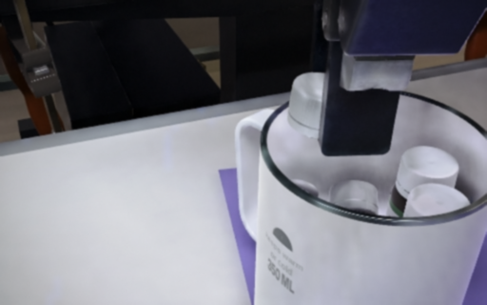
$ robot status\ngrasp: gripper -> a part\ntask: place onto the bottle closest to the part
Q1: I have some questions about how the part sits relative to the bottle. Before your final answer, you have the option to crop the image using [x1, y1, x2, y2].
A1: [190, 80, 390, 280]
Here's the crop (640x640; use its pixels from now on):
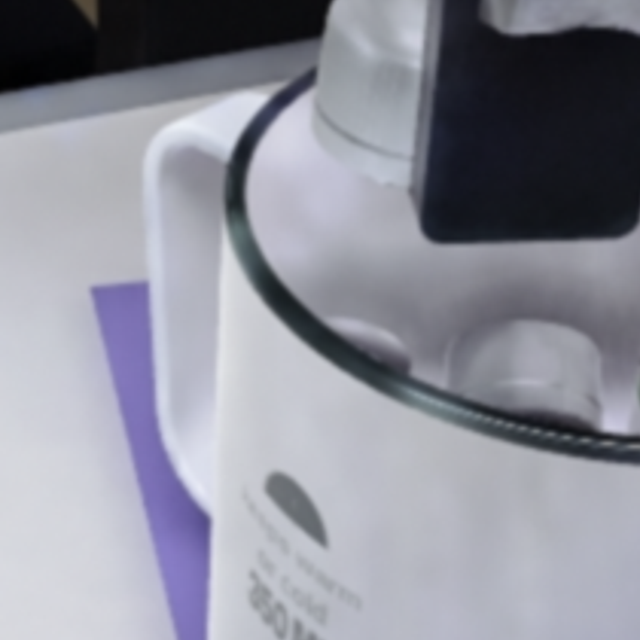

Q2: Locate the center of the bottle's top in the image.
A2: (341, 359)

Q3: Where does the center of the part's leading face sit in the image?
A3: (415, 136)

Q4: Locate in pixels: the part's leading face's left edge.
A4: (310, 121)

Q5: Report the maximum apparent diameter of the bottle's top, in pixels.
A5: 138

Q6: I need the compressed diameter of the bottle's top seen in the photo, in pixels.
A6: 85

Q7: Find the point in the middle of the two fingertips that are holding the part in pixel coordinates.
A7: (497, 150)

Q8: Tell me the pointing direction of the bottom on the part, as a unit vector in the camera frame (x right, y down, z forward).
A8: [-0.08, 0.83, 0.56]

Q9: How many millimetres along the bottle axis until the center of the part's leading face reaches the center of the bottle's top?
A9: 35 mm

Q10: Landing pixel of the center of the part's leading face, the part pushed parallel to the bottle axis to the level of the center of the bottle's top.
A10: (387, 402)

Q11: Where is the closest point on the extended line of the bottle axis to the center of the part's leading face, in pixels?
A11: (364, 97)

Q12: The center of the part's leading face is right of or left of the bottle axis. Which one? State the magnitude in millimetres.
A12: 6 mm right

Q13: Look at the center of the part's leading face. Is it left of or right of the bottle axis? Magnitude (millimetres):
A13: 6 mm right

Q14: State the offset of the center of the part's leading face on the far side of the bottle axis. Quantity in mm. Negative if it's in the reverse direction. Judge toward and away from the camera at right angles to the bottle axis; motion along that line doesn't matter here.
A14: -7
